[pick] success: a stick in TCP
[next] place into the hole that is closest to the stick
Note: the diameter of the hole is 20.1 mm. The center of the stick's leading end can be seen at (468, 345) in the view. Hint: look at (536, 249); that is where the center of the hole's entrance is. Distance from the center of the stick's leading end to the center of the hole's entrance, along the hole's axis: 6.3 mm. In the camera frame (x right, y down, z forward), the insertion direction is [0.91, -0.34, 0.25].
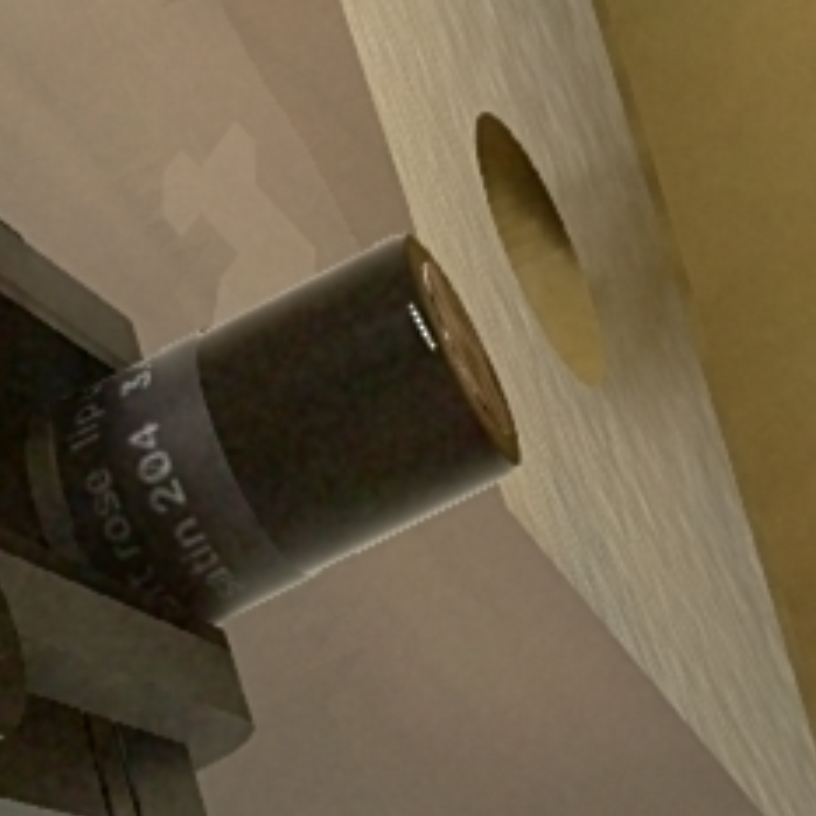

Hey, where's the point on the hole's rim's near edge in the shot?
(568, 233)
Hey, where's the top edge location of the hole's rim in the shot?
(479, 113)
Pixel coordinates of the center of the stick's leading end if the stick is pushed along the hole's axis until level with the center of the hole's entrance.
(551, 309)
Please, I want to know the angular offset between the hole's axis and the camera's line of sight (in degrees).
77.2 degrees
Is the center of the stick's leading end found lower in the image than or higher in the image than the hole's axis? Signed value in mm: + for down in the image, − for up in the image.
4
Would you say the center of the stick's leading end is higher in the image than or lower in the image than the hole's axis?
Lower
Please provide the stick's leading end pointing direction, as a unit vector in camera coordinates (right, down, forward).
[0.89, -0.46, -0.06]
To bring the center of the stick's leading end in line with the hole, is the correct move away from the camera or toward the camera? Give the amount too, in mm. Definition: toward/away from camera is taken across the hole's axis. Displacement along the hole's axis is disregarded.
Toward, 3 mm
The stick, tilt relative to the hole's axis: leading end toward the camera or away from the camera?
Toward
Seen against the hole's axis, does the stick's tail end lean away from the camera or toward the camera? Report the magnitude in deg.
Away, 18.8 degrees
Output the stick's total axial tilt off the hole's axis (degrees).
19.1 degrees
